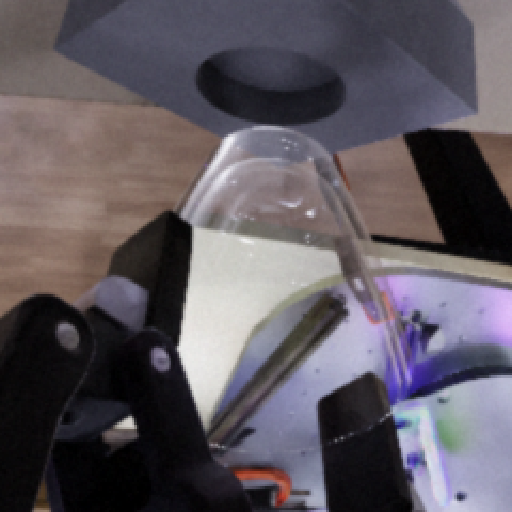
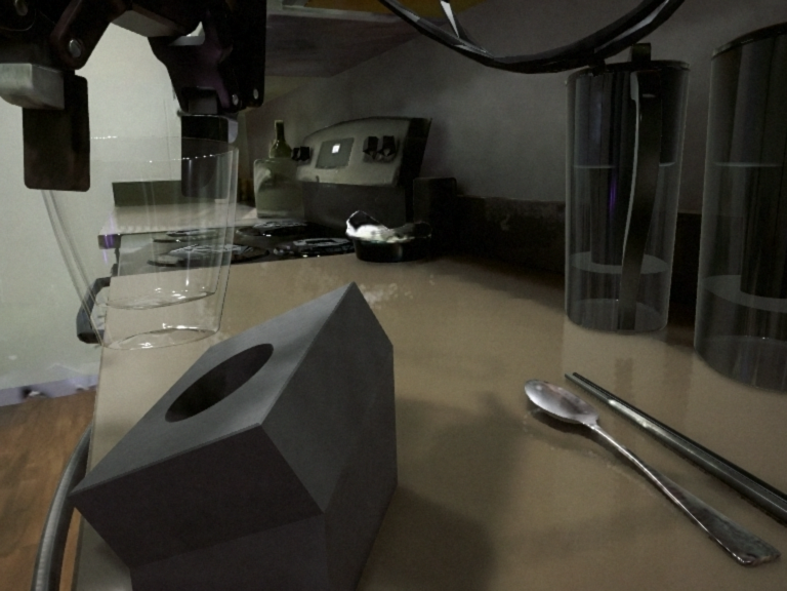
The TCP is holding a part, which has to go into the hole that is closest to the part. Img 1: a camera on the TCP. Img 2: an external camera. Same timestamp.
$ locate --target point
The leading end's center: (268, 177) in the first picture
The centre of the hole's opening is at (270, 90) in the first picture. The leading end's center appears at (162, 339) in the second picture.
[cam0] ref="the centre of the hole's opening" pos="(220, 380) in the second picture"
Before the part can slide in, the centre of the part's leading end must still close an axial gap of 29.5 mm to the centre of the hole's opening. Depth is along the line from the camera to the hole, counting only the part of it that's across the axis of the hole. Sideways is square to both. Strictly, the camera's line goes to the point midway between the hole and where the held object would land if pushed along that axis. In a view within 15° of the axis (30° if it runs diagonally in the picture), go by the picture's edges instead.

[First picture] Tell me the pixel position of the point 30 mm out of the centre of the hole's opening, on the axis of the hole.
(260, 167)

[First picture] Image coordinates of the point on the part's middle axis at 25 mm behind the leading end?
(266, 228)

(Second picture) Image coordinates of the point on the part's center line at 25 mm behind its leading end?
(155, 279)

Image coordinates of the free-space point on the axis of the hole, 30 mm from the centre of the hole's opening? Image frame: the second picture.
(180, 324)

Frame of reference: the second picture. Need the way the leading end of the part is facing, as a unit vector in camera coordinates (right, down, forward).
[0.05, 0.99, 0.15]

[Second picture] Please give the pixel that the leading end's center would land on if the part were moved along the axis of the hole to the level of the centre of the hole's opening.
(203, 394)

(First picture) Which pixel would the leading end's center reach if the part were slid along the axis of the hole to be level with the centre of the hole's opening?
(277, 103)

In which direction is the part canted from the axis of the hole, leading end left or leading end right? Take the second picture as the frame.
left

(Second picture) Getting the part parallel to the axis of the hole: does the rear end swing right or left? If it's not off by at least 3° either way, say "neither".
left

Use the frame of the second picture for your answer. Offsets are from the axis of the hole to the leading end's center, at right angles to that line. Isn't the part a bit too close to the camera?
Yes

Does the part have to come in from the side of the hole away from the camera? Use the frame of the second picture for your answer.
No
